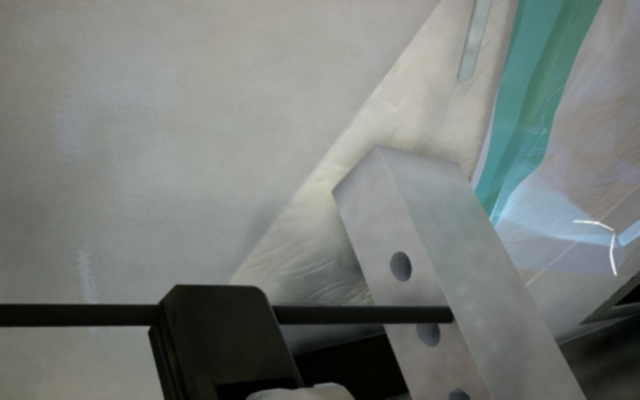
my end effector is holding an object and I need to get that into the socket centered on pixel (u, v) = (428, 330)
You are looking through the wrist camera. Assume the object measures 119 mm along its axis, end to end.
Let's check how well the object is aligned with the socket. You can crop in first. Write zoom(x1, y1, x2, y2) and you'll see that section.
zoom(340, 240, 500, 400)
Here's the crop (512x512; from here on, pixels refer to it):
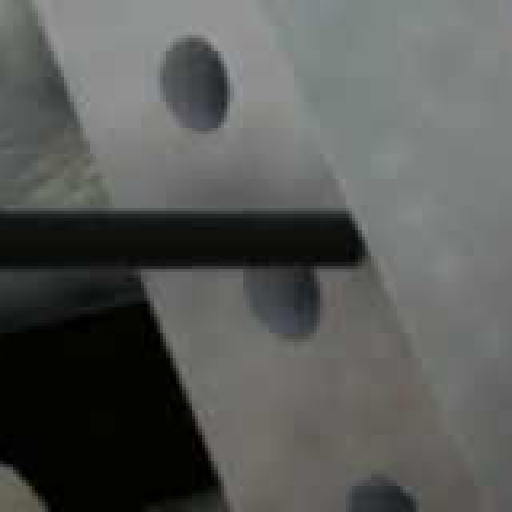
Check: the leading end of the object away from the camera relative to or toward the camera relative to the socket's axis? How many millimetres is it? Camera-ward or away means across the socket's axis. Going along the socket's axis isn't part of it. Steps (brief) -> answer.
Leading end at (343,239), socket at (282,290)
Gap along the axis ≈ 0.3 mm
Pushed straight in, it lands at (345,239)
Its miss has a component of 65.8 px toward the camera
Scale that way ≈ 9.14 px/mm
Offset = 65.8 / 9.14 = 7.2 mm
=> toward, 7.2 mm
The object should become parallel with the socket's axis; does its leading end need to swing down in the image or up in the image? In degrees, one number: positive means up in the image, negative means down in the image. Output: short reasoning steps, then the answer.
Leading end at (343,239)
30 mm back along its center line: (85,240)
If it were straight, that would be at (81,242)
The difference has a component of 1.7 px up in the image
At about 13.71 px/mm, that's 1.7 / 13.71 = 0.1 mm
Its back end leans asin(0.1 / 30) = 0° that way
=> 0
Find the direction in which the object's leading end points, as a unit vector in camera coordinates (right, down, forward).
[0.77, 0.12, 0.63]
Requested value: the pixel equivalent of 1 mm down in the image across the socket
11.9
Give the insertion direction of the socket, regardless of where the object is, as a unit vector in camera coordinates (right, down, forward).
[0.77, 0.11, 0.62]
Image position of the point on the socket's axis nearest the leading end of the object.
(280,290)
